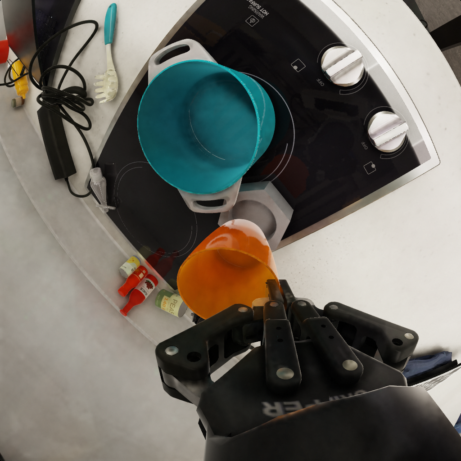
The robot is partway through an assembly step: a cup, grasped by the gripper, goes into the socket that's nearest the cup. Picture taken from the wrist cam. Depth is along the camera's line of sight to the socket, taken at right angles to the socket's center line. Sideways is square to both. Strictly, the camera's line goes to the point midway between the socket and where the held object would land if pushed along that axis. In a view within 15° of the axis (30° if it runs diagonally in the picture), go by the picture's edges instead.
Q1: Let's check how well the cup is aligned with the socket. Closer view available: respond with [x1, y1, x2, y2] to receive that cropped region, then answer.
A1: [170, 170, 310, 310]
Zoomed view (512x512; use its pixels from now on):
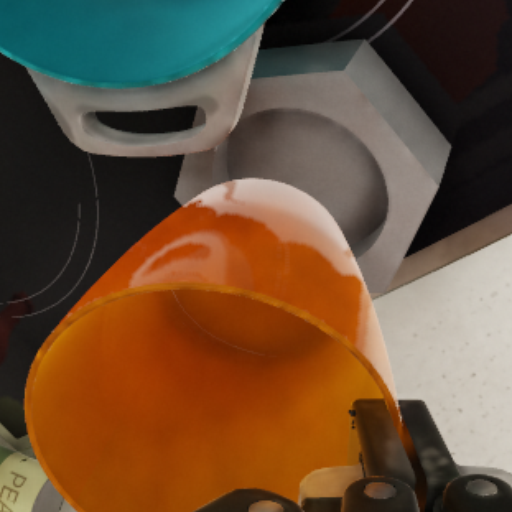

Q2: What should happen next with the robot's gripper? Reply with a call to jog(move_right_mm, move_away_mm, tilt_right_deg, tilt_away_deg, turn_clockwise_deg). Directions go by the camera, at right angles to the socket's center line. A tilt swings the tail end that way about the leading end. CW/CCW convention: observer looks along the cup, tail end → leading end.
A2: jog(-0.4, -3.8, -8, 11, 0)

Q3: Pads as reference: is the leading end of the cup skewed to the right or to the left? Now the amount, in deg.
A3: 8° right
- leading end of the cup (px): (258,260)
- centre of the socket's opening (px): (297,192)
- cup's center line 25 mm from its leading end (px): (245,307)
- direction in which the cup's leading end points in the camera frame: [0.17, -0.44, 0.88]
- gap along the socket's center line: 33 mm
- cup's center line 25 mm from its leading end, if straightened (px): (225,314)
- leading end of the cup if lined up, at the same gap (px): (262,250)
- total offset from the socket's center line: 4 mm
